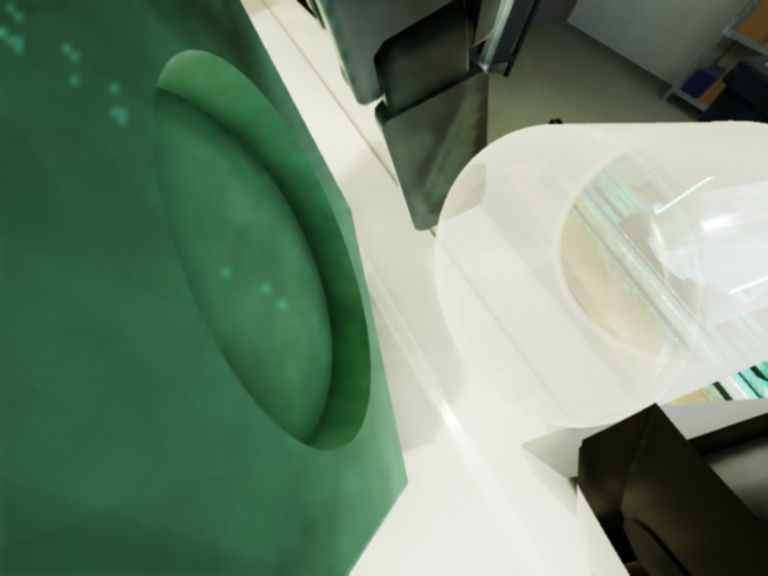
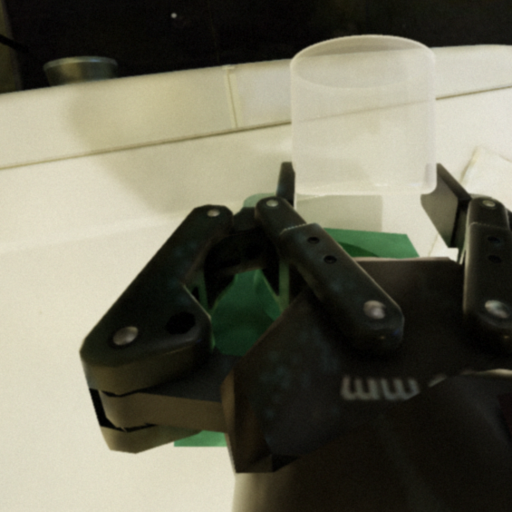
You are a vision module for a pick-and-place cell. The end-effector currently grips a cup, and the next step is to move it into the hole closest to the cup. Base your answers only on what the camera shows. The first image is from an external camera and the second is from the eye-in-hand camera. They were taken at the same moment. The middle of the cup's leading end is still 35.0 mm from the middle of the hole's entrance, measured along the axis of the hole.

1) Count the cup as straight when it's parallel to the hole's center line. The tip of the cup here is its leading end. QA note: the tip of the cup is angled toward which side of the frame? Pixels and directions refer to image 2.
Right
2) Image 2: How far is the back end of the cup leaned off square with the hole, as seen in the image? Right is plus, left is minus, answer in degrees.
-11.0°
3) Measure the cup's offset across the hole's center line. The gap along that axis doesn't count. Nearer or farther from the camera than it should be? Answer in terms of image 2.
farther
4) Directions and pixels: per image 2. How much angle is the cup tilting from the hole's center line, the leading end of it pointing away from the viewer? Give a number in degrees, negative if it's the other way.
-24.0
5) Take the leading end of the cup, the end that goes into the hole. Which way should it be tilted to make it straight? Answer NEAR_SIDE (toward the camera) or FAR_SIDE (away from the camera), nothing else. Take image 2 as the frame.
FAR_SIDE
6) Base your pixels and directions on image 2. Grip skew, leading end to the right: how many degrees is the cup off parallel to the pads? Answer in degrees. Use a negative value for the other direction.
0.3
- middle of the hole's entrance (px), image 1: (315, 259)
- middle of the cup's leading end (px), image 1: (498, 284)
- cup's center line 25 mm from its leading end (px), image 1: (579, 268)
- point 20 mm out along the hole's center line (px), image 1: (411, 228)
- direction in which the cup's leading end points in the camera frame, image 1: [-0.93, 0.17, -0.32]
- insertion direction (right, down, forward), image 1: [-0.95, 0.29, 0.12]
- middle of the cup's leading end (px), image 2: (362, 194)
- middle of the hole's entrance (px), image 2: (333, 282)
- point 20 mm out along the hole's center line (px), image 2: (340, 242)
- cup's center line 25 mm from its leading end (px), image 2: (362, 138)
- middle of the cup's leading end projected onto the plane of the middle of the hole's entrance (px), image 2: (350, 261)
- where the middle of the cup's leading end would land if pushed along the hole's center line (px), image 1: (350, 327)
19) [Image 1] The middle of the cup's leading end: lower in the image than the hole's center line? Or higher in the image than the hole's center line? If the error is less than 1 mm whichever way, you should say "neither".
lower
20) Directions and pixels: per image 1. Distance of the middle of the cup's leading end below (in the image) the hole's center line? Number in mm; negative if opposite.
16.2
